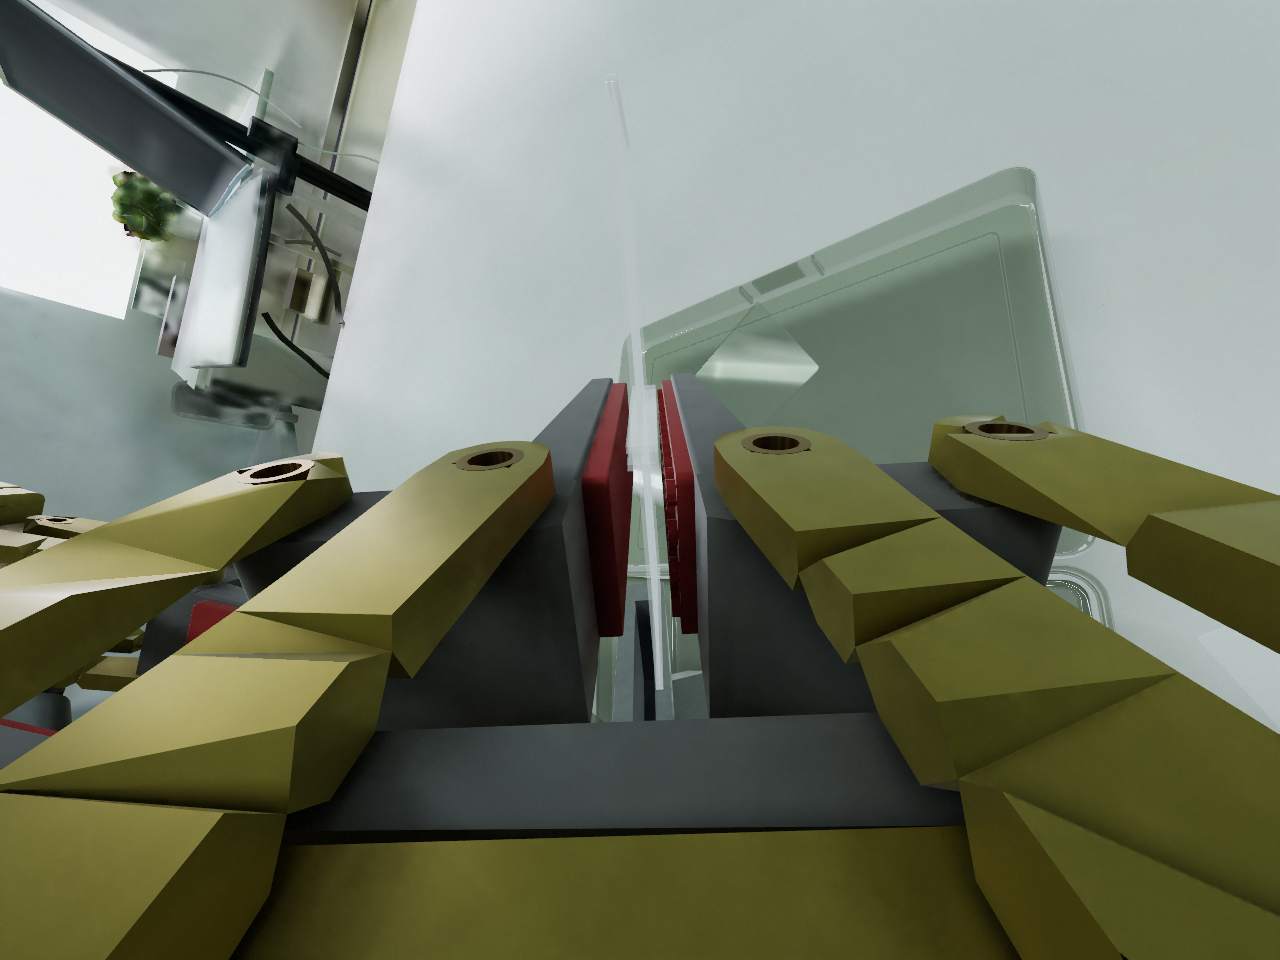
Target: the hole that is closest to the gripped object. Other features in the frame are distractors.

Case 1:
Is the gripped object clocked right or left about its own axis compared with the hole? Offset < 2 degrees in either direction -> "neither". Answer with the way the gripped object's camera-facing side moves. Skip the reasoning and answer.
neither
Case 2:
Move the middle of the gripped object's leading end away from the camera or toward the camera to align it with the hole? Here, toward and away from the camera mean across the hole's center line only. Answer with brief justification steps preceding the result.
Leading end at (658, 621), hole at (643, 652)
Gap along the axis ≈ 20.1 mm
Pushed straight in, it lands at (663, 679)
Its miss has a component of 29.1 px toward the camera
Scale that way ≈ 2.49 px/mm
Offset = 29.1 / 2.49 = 11.7 mm
Answer: away
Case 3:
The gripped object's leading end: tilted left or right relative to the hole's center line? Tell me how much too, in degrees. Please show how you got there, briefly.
Leading end at (658, 621)
50 mm back along its center line: (644, 443)
If it were straight, that would be at (641, 442)
The difference has a component of 2.9 px right
At about 4.43 px/mm, that's 2.9 / 4.43 = 0.7 mm
Its rear end leans asin(0.7 / 50) = 1° that way, so its leading end points left
Answer: left, 1 degree
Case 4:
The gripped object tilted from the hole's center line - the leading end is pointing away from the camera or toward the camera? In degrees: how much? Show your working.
If it were straight, the gripped object would be seen about 52° from end-on
It's seen about 51° from end-on
Its rear end leans 52 - 51 = 1° toward the camera, so its leading end points away from the camera
Answer: away, 1 degree
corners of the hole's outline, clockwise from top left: (635, 600), (651, 599), (655, 723), (632, 725)
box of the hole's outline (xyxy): [632, 599, 655, 725]
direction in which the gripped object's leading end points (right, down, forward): [0.08, 0.91, 0.40]
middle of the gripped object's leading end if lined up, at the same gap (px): (637, 597)
